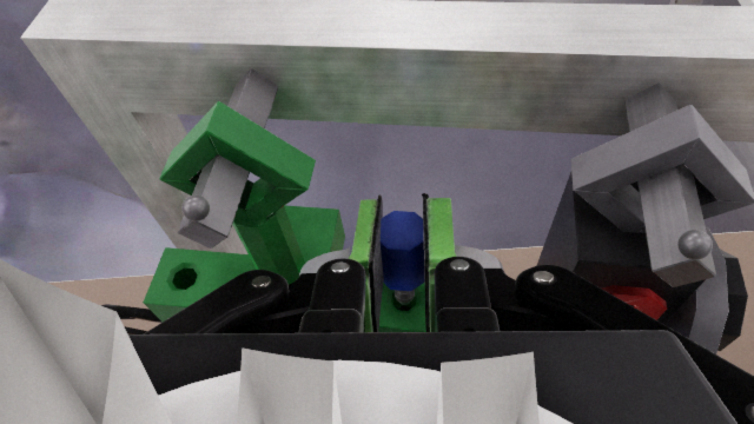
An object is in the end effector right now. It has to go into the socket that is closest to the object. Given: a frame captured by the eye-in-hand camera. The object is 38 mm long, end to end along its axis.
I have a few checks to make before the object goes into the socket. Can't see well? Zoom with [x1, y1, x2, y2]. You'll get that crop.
[350, 240, 470, 360]
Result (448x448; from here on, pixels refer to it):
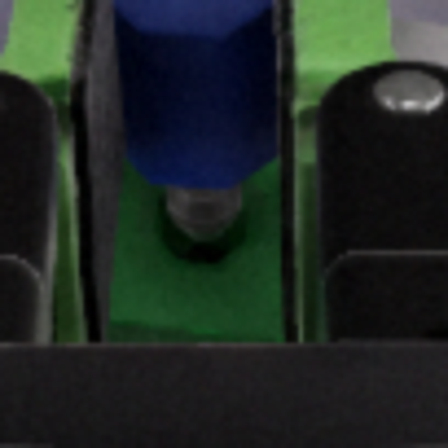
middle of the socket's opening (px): (201, 212)
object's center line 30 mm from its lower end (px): (195, 22)
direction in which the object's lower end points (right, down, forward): [0.06, 0.68, 0.73]
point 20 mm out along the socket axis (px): (193, 113)
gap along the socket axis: 3.0 mm
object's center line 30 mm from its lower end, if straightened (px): (192, 69)
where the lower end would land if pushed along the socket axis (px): (206, 239)
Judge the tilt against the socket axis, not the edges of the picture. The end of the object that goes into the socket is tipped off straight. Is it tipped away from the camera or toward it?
toward
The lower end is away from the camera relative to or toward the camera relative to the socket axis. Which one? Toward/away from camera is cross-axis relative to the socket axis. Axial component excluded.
toward
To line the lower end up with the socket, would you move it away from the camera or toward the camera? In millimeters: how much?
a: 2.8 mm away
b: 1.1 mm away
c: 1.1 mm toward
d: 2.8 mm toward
a
